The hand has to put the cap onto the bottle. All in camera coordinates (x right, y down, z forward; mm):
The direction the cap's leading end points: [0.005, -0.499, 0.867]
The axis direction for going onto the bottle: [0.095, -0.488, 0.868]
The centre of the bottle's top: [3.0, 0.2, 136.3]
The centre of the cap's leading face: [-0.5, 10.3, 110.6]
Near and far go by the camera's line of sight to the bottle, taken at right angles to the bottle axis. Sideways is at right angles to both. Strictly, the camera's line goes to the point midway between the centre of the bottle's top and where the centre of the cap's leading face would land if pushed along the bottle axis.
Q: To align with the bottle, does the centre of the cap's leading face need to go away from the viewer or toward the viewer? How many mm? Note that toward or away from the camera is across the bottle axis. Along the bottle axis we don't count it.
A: 3.7 mm away
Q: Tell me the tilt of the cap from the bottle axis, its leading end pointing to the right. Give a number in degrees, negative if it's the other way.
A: -5
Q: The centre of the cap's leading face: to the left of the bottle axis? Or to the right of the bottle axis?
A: left
